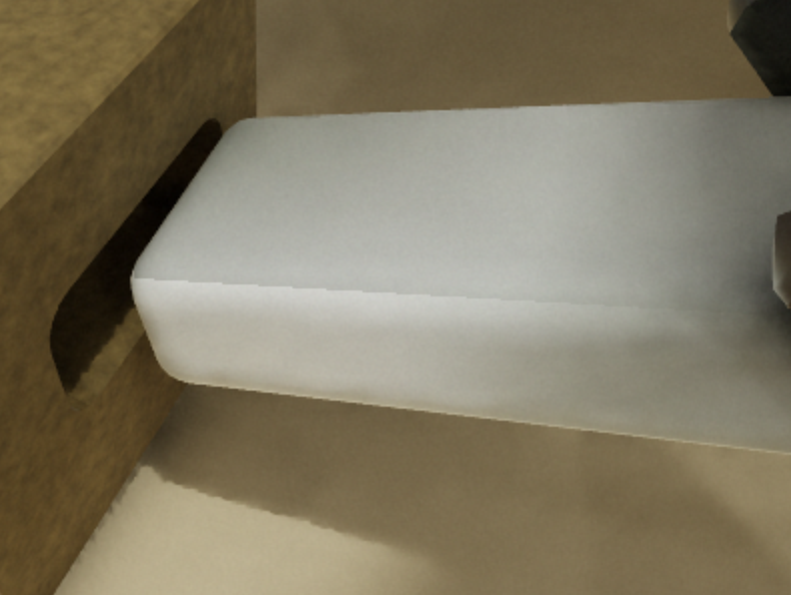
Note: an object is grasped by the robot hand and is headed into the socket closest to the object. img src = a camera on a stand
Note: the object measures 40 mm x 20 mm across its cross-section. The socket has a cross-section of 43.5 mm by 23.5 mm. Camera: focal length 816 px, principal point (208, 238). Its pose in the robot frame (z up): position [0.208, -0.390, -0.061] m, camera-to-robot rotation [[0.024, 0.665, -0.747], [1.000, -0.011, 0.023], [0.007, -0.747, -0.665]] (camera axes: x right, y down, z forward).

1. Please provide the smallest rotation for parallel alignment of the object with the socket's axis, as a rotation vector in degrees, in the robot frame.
[-14, 8, -7]

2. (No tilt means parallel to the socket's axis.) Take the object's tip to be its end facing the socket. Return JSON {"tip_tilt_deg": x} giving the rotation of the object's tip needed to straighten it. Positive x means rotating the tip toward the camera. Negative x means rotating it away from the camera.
{"tip_tilt_deg": 7}

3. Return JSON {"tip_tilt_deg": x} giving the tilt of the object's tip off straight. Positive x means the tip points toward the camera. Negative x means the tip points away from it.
{"tip_tilt_deg": -7}

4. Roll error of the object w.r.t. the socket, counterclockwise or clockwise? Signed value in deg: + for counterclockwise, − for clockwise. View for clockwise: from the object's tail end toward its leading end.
-7

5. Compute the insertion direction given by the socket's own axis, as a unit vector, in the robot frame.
[-0.50, -0.87, 0.00]

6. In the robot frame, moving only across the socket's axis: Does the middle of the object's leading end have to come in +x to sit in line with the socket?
yes

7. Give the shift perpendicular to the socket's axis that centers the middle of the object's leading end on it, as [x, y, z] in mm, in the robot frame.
[4.2, -2.4, -1.5]

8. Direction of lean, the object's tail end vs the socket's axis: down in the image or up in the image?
up

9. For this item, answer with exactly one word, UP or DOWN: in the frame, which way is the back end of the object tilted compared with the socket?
UP

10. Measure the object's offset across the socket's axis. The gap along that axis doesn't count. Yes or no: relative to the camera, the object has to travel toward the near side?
Yes

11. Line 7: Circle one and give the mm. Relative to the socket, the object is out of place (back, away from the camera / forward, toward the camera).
Back, away from the camera, 2 mm
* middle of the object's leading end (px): (192, 239)
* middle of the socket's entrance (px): (150, 259)
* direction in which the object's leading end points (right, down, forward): [-0.90, -0.03, 0.44]
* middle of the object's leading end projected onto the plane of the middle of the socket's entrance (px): (168, 231)
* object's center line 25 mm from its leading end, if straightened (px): (361, 302)
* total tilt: 18°
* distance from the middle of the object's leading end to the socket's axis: 0.005 m
